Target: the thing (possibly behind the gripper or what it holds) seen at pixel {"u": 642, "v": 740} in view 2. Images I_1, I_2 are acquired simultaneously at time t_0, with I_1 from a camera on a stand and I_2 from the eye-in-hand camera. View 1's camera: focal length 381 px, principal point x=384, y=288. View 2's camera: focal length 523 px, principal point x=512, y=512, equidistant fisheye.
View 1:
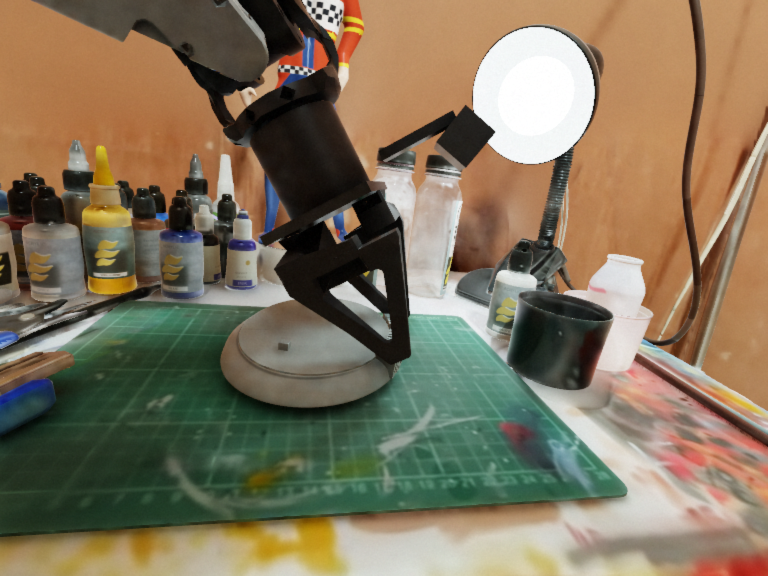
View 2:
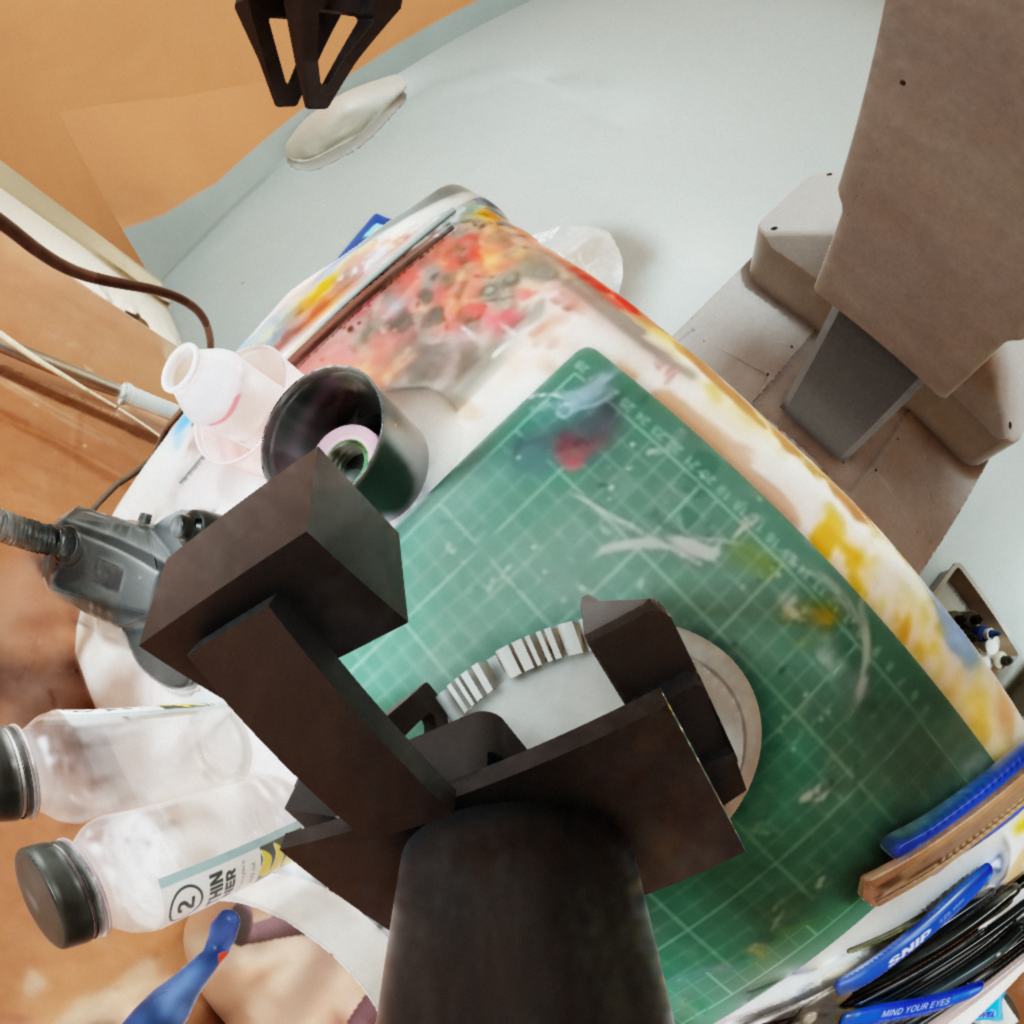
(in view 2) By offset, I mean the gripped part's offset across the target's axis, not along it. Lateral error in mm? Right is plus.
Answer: -24.5 mm

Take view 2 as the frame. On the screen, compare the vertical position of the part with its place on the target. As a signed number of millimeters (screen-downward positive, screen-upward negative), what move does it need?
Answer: -12.2 mm

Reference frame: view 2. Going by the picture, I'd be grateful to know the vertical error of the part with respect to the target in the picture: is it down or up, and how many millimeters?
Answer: Down, 12.2 mm
